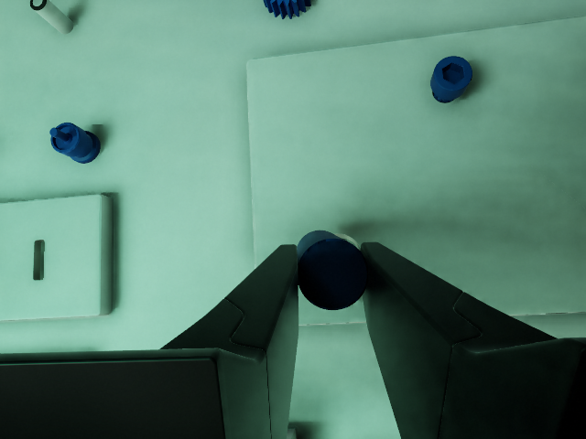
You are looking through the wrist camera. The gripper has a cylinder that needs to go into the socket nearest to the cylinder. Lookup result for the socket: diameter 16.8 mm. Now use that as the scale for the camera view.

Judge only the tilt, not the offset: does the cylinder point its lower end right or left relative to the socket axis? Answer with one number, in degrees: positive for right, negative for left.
-8
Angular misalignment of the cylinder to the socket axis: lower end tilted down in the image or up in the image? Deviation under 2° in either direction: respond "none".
Up
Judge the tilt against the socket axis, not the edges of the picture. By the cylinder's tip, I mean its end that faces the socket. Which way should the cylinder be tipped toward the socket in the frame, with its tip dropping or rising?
dropping
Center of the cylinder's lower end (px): (319, 254)
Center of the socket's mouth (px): (338, 256)
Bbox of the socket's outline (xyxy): [315, 233, 361, 280]
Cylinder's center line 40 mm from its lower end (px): (329, 269)
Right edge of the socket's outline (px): (361, 256)
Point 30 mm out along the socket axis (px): (333, 250)
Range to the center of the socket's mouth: 16.4 cm
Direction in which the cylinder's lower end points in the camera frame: [0.00, -0.02, 1.00]
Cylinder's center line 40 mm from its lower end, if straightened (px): (305, 242)
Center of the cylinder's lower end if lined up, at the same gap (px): (336, 254)
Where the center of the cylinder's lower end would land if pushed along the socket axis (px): (323, 257)
